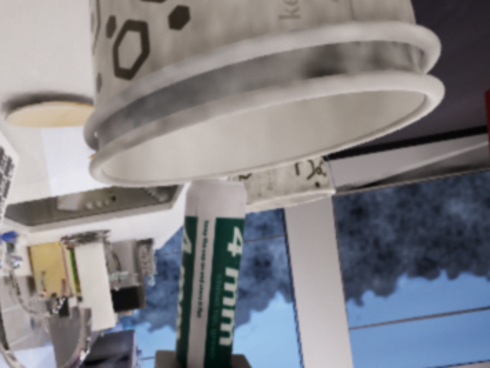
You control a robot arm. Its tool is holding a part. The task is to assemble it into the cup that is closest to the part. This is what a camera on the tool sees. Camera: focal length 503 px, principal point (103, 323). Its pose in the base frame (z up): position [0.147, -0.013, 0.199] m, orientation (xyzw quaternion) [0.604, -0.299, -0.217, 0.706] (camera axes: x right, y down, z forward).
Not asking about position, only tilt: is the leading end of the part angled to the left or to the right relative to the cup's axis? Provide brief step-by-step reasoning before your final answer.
Leading end at (217, 181)
50 mm back along its center line: (203, 345)
If it were straight, that would be at (240, 347)
The difference has a component of 36.5 px to the left
At about 3.31 px/mm, that's 36.5 / 3.31 = 11.0 mm
Its back end leans asin(11.0 / 50) = 13° that way, so its leading end points to the right
Final answer: right

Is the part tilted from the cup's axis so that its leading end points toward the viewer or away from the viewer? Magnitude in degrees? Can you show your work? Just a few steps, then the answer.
If it were straight, the part would be seen about 82° from end-on
It's seen about 87° from end-on
Its back end leans 87 - 82 = 5° away from the viewer, so its leading end points toward the viewer
Final answer: 5° toward

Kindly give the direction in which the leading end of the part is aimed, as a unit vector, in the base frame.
[0.23, -0.03, -0.97]

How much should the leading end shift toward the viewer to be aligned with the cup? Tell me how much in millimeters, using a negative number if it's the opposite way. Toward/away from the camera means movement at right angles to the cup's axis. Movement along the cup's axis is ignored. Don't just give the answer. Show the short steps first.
Leading end at (217, 181), cup at (249, 149)
Gap along the axis ≈ 6.0 mm
Pushed straight in, it lands at (214, 160)
Its miss has a component of 3.3 px away from the viewer
Scale that way ≈ 0.66 px/mm
Offset = 3.3 / 0.66 = 5.0 mm
Final answer: 5.0

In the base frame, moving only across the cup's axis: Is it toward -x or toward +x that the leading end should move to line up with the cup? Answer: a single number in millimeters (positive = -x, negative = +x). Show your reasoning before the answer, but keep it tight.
Move to the right ≈ 9.9 mm, along [0.89, -0.45, 0.00]
Move away from the viewer ≈ -4.9 mm, along [-0.45, -0.89, 0.00]
x: 9.9 × 0.89 + -4.9 × -0.45 = 11.0 mm
Final answer: -11.0

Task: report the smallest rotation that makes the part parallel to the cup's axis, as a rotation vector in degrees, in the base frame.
[2, 13, 0]
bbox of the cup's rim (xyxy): [100, 87, 427, 185]
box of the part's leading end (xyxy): [190, 179, 244, 182]
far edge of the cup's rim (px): (248, 172)
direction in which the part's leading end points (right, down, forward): [0.03, -0.97, -0.22]
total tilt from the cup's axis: 13°
